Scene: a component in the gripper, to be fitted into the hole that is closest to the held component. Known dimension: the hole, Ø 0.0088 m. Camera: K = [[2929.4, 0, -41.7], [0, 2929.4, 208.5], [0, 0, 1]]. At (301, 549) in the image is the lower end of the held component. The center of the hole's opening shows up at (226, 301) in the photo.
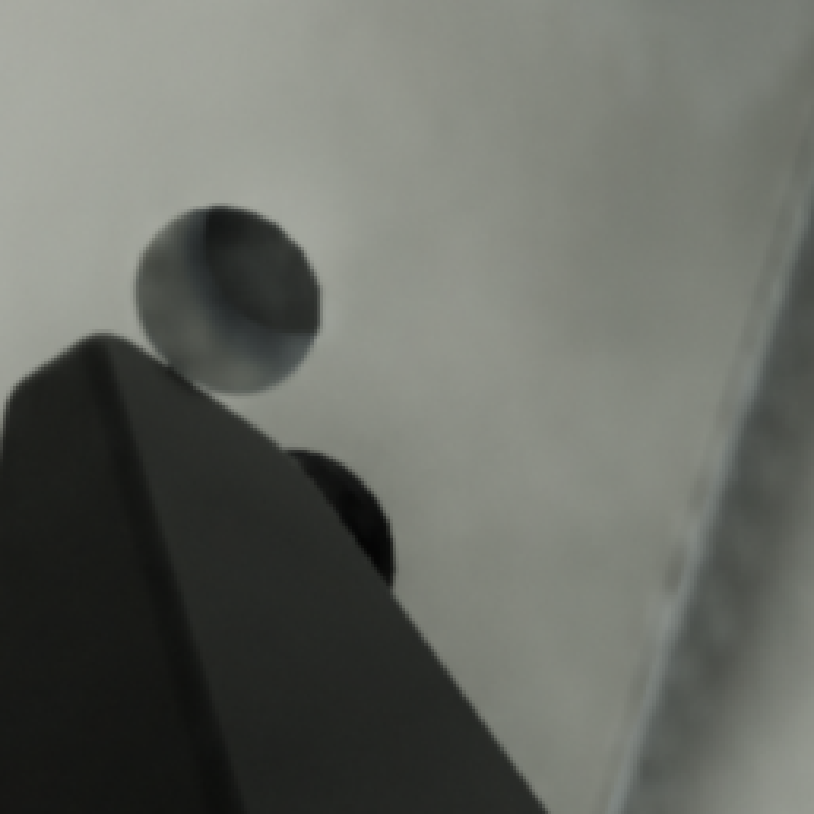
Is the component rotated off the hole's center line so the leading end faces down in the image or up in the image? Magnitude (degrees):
Down, 10°

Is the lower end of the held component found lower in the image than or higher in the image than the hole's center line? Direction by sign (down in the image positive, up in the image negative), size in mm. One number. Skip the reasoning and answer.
+3.7

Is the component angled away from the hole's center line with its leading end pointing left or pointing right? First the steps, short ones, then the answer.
Leading end at (301, 549)
10 mm back along its center line: (183, 593)
If it were straight, that would be at (218, 645)
The difference has a component of 38.4 px left
At about 25.87 px/mm, that's 38.4 / 25.87 = 1.5 mm
Its rear end leans asin(1.5 / 10) = 9° that way, so its leading end points right
So: Right

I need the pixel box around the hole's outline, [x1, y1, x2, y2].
[137, 208, 318, 392]

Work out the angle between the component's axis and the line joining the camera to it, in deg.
28°

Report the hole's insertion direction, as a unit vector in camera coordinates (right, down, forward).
[0.41, -0.25, 0.87]

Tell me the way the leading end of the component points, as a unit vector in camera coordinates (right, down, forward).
[0.54, -0.07, 0.84]

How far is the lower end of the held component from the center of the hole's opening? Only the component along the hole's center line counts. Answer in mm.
18.4 mm

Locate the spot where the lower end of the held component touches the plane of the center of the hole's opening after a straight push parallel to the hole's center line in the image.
(426, 405)

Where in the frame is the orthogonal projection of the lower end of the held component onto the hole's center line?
(77, 427)

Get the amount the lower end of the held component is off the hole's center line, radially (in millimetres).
10.4 mm
